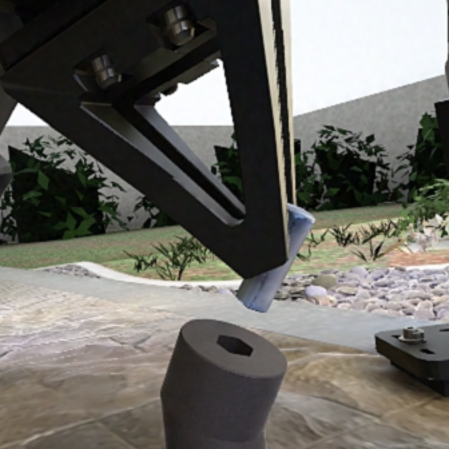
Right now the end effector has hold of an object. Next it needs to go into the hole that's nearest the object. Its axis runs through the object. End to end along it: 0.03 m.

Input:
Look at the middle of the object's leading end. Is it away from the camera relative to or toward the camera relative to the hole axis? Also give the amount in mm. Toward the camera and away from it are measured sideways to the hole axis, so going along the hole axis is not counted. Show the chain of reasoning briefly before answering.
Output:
Leading end at (251, 303), hole at (234, 345)
Gap along the axis ≈ 14.0 mm
Pushed straight in, it lands at (235, 346)
Its miss has a component of 0.4 px toward the camera
Scale that way ≈ 1.34 px/mm
Offset = 0.4 / 1.34 = 0.3 mm
Final answer: Toward, 0.3 mm

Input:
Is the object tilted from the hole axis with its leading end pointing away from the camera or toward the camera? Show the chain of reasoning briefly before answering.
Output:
Leading end at (251, 303)
20 mm back along its center line: (282, 242)
If it were straight, that would be at (274, 238)
The difference has a component of 0.8 px toward the camera
At about 0.7 px/mm, that's 0.8 / 0.7 = 1.1 mm
Its back end leans asin(1.1 / 20) = 3° that way, so its leading end points away from the camera
Final answer: Away

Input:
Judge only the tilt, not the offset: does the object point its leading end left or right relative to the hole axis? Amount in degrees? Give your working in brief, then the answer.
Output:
Leading end at (251, 303)
20 mm back along its center line: (282, 242)
If it were straight, that would be at (274, 238)
The difference has a component of 8.7 px right
At about 3.69 px/mm, that's 8.7 / 3.69 = 2.4 mm
Its back end leans asin(2.4 / 20) = 7° that way, so its leading end points left
Final answer: Left, 7°

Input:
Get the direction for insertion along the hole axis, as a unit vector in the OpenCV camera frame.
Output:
[-0.29, 0.92, 0.25]

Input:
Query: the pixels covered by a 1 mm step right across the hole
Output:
3.5
